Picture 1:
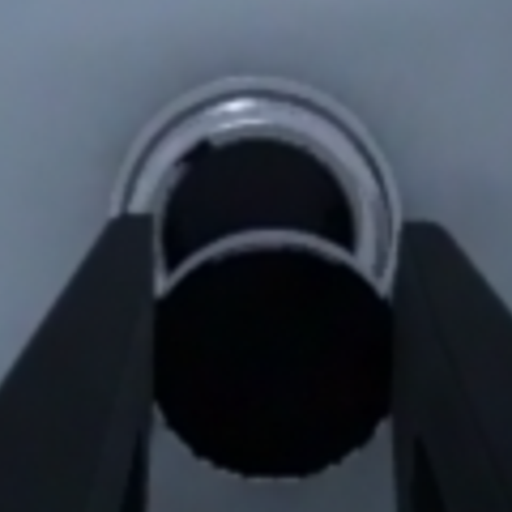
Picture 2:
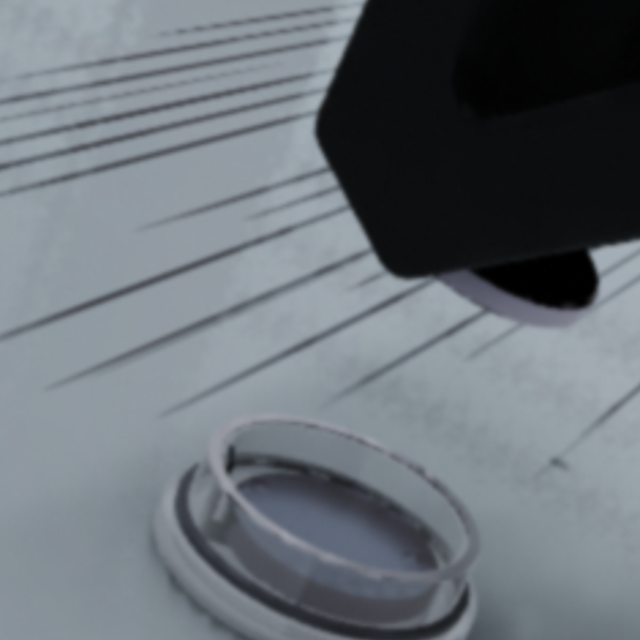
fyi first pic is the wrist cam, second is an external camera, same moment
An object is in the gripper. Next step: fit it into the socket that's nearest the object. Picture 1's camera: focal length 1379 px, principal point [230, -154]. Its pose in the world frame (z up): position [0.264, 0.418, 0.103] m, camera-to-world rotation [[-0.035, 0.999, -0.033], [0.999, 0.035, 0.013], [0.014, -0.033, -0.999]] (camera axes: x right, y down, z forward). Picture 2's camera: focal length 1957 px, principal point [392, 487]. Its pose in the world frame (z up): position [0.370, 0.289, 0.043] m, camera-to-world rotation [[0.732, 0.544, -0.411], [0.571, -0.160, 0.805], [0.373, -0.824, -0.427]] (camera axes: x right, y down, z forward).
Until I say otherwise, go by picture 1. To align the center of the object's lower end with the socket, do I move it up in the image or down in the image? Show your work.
Leading end at [272, 344], socket at [257, 239]
Gap along the axis ≈ 24.9 mm
Pushed straight in, it lands at [260, 260]
Its miss has a component of 20.2 px down in the image
Scale that way ≈ 10.39 px/mm
Offset = 20.2 / 10.39 = 1.9 mm
Final answer: Up
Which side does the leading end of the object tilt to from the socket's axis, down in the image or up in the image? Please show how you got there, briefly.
Leading end at [272, 344]
10 mm back along its center line: [275, 416]
If it were straight, that would be at [278, 390]
The difference has a component of 27.1 px down in the image
At about 14.11 px/mm, that's 27.1 / 14.11 = 1.9 mm
Its back end leans asin(1.9 / 10) = 11° that way, so its leading end points up in the image
Final answer: Up
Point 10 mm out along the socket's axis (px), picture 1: [261, 268]
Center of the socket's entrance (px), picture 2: [346, 493]
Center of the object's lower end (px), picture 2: [477, 253]
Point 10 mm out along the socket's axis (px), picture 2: [389, 396]
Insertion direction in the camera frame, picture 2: [-0.37, 0.82, 0.43]
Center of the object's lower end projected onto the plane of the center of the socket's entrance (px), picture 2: [365, 504]
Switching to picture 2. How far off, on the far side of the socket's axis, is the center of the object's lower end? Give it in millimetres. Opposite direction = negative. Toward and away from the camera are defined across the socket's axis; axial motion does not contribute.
-0.5
